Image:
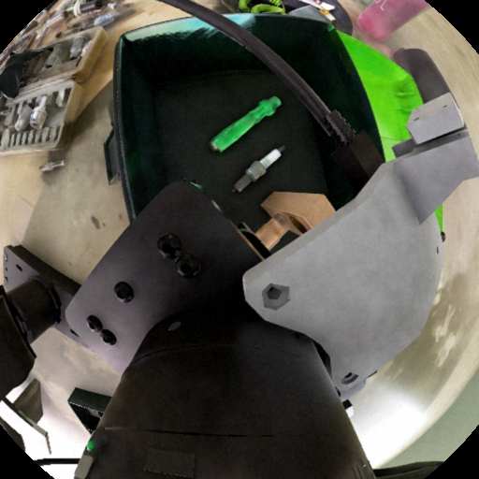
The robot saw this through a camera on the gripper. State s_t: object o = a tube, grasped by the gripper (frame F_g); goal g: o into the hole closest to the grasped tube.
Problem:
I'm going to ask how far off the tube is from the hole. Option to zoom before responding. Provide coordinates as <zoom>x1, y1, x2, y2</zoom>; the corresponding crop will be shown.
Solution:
<zoom>220, 170, 320, 270</zoom>
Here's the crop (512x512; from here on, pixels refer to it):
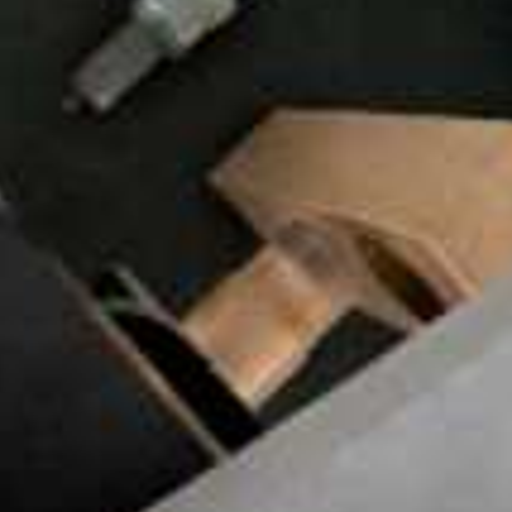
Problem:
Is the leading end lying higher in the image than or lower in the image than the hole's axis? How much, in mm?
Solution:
12.0 mm higher
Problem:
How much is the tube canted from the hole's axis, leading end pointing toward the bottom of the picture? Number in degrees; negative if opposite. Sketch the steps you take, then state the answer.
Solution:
Leading end at (329, 254)
20 mm back along its center line: (227, 355)
If it were straight, that would be at (227, 355)
The difference has a component of 0.5 px toward the top of the picture
At about 7.28 px/mm, that's 0.5 / 7.28 = 0.1 mm
Its back end leans asin(0.1 / 20) = 0° that way
Final answer: 0
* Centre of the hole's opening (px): (411, 292)
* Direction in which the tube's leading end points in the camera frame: [0.71, -0.70, -0.03]
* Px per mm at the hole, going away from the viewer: 1.4
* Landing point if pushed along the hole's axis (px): (356, 226)
